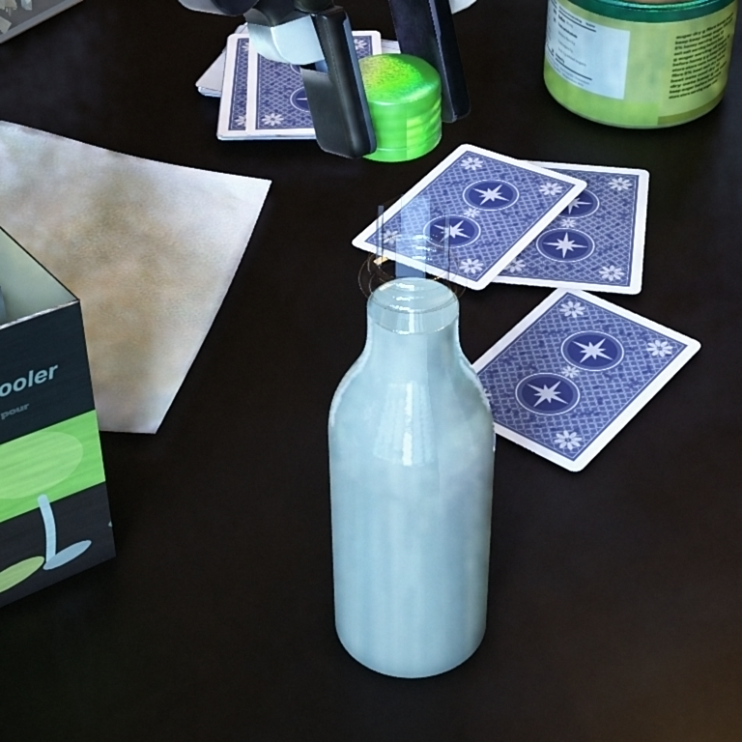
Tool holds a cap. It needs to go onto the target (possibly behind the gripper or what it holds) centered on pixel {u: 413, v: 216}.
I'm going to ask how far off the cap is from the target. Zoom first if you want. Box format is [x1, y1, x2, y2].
[260, 50, 550, 340]
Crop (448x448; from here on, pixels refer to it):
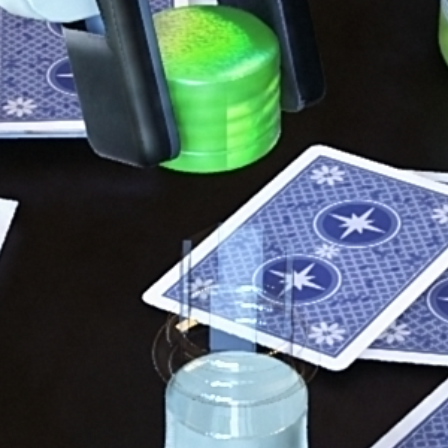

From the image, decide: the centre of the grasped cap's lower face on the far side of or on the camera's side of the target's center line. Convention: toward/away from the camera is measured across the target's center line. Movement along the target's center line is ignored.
Far side

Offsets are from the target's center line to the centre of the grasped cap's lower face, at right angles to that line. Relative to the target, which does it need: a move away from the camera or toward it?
toward

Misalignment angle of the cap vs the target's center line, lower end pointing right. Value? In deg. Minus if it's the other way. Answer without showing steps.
0

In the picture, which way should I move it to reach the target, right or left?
right

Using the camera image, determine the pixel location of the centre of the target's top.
(237, 256)

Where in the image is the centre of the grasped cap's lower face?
(203, 131)

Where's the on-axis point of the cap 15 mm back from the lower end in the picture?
(202, 53)

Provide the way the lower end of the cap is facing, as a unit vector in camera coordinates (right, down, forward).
[0.02, 0.76, 0.65]

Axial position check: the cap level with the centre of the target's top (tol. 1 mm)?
No

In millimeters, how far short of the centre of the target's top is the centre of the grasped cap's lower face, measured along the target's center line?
19 mm

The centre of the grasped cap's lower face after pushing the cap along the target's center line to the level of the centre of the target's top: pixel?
(204, 223)

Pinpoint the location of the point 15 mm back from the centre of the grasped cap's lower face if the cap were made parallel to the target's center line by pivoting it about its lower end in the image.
(203, 54)
